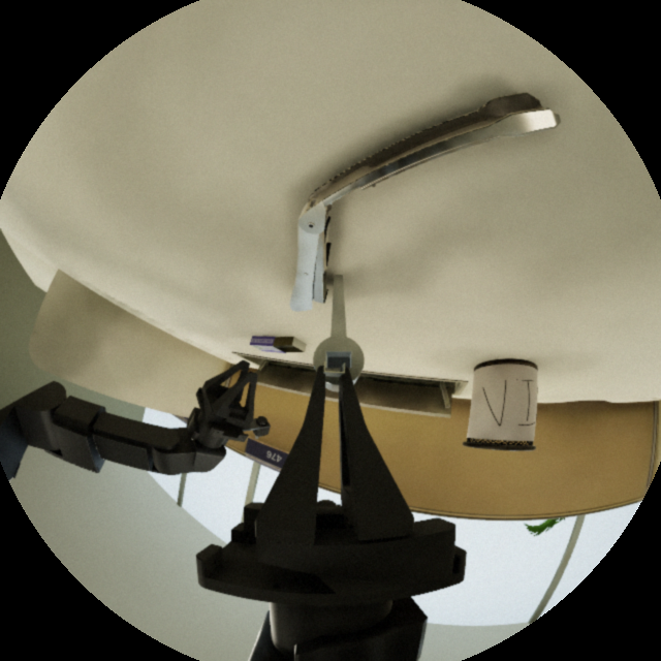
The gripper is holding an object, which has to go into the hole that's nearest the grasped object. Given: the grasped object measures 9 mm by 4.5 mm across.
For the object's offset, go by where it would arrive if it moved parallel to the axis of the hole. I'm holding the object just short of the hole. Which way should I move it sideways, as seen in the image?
Right.
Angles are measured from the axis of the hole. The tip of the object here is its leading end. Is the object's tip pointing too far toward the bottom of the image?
No
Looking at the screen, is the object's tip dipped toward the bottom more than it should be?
No
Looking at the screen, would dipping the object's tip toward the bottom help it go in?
Yes
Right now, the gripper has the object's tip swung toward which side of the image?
Left
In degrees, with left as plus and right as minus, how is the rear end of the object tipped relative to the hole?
-3.4°
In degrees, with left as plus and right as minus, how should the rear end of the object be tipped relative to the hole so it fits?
+3.4°
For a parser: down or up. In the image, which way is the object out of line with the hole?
down
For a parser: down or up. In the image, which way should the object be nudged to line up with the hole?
up
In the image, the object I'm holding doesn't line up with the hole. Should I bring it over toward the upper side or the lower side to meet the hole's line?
upper
